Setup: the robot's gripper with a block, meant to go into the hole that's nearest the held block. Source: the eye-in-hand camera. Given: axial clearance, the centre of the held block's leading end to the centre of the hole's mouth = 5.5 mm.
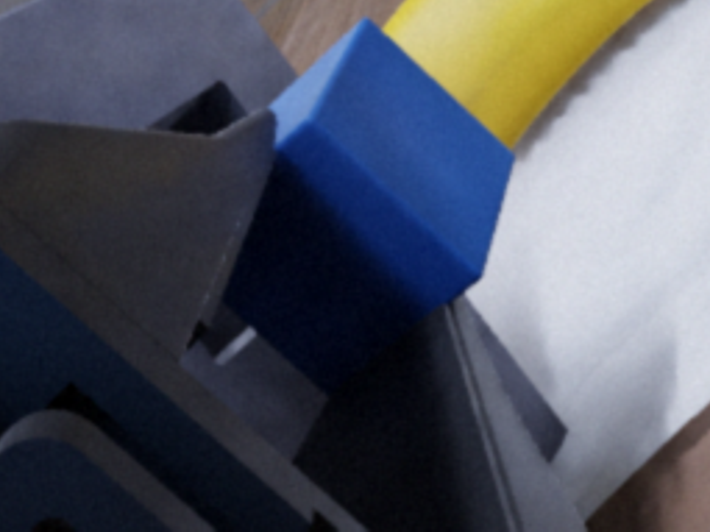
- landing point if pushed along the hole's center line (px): (254, 279)
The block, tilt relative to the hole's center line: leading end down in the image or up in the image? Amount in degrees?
3.4 degrees down
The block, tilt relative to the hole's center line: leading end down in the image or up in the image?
down
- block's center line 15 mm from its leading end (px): (361, 190)
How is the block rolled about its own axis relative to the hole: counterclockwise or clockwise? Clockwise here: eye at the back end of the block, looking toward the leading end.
counterclockwise
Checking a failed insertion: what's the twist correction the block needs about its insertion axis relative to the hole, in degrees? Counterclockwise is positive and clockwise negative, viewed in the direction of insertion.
-13.9°
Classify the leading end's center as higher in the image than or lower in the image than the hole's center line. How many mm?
9 mm lower
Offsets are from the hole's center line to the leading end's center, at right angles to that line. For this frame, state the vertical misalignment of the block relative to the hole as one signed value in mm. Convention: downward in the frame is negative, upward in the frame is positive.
-9 mm
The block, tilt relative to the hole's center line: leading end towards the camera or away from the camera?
towards
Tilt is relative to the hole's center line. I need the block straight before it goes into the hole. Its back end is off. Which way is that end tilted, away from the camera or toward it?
Away from the camera.
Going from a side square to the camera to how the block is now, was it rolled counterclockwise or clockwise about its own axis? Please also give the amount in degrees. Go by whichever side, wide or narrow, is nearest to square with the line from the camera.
14.0 degrees counterclockwise
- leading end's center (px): (280, 261)
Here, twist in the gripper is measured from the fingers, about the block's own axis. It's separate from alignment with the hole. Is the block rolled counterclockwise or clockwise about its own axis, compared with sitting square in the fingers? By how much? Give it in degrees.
0.1 degrees counterclockwise
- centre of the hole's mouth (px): (220, 212)
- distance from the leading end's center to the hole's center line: 9 mm
